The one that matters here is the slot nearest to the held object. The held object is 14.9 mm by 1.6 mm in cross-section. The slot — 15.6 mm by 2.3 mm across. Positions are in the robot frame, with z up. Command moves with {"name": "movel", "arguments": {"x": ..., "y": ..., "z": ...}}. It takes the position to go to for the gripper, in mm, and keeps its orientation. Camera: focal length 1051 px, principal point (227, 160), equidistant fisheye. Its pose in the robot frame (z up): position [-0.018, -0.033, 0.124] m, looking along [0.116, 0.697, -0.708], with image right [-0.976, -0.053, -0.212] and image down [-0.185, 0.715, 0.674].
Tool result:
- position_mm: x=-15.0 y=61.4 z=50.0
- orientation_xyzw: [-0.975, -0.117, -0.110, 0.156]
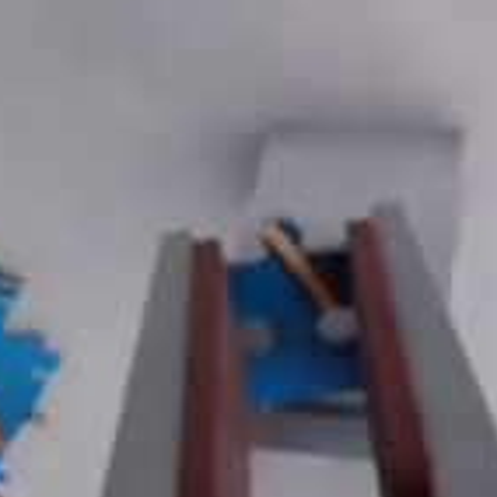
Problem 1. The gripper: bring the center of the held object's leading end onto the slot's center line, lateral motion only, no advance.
{"name": "movel", "arguments": {"x": -17.1, "y": 61.0, "z": 49.3}}
